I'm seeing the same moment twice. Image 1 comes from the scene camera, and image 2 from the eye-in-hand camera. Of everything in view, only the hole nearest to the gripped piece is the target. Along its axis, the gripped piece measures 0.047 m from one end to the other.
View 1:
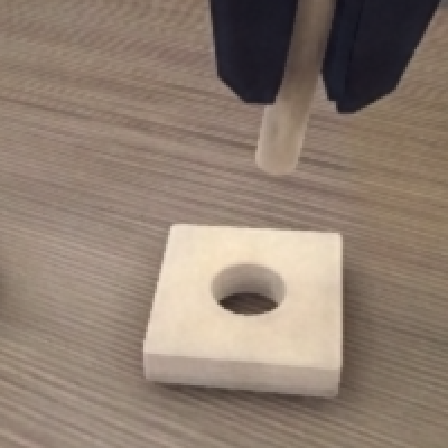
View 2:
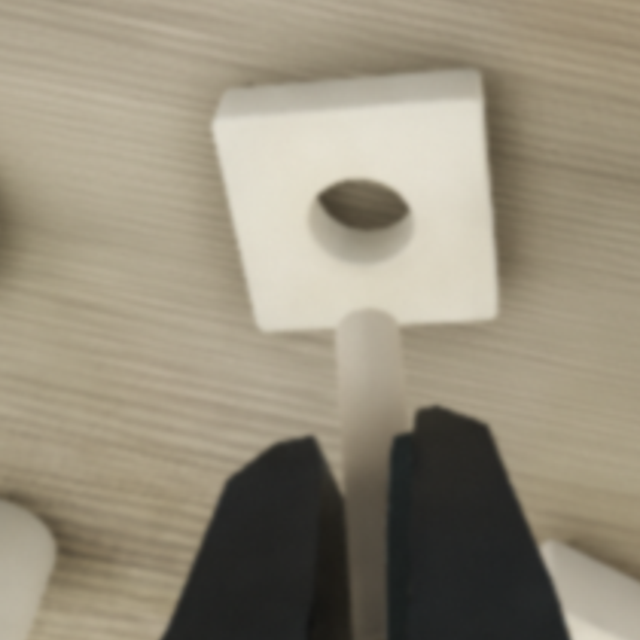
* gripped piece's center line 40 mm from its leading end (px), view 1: (310, 9)
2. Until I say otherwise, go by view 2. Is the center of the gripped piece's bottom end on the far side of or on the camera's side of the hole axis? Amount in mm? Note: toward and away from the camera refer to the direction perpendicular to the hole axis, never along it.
camera's side, 6.6 mm
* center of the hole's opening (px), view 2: (360, 224)
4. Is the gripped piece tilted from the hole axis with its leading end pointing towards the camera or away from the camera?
towards
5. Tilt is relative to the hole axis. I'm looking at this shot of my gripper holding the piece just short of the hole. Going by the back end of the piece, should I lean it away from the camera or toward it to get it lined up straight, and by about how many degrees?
Toward the camera, 9°
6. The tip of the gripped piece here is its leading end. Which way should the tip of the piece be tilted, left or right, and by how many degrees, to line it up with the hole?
Right, 9 degrees
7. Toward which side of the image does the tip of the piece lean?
Left
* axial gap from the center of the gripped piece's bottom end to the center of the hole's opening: 32.2 mm
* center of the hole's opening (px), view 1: (248, 287)
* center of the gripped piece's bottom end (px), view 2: (367, 326)
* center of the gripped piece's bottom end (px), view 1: (275, 162)
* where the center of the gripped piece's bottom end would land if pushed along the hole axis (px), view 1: (269, 272)
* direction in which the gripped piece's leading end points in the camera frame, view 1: [-0.02, 0.62, 0.78]
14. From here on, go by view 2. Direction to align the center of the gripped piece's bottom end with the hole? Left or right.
left
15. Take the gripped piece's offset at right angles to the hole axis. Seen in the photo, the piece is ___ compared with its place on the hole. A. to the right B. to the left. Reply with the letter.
A
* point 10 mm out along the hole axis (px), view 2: (355, 261)
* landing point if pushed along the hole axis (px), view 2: (383, 195)
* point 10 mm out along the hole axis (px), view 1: (249, 255)
